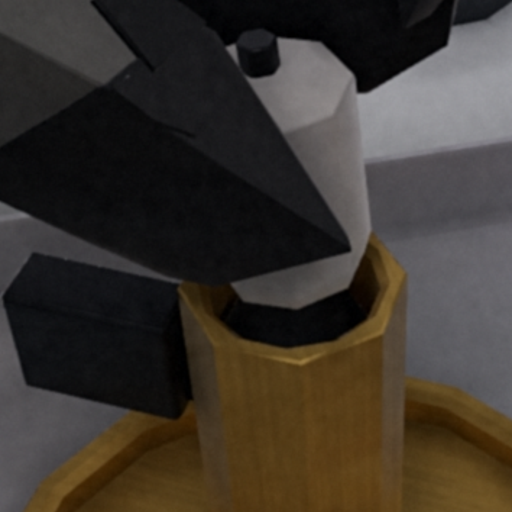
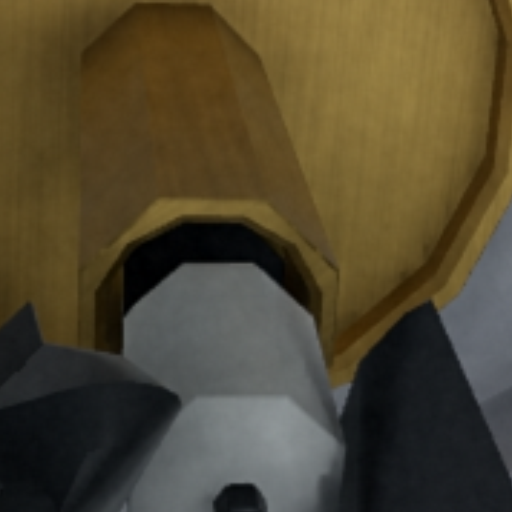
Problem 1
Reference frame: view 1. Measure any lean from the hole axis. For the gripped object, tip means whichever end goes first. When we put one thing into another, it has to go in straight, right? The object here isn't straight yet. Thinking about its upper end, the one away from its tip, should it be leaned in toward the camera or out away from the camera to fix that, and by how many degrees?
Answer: In toward the camera, 2 degrees.
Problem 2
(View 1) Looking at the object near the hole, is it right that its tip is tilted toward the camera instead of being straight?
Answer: Yes
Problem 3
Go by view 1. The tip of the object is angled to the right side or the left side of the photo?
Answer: It is angled to the right side.
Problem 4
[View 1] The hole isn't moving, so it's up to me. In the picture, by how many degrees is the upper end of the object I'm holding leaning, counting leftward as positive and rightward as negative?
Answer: 5°
